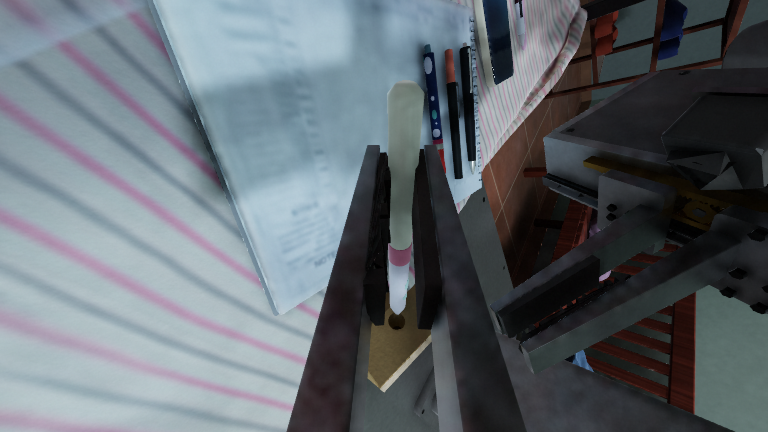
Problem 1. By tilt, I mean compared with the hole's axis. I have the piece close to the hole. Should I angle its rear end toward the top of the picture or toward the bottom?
Bottom
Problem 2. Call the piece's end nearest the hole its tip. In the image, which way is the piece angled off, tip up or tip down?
Tip down
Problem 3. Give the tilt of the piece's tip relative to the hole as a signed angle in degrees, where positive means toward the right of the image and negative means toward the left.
-2°
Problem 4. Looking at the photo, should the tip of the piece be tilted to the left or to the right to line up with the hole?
To the right.
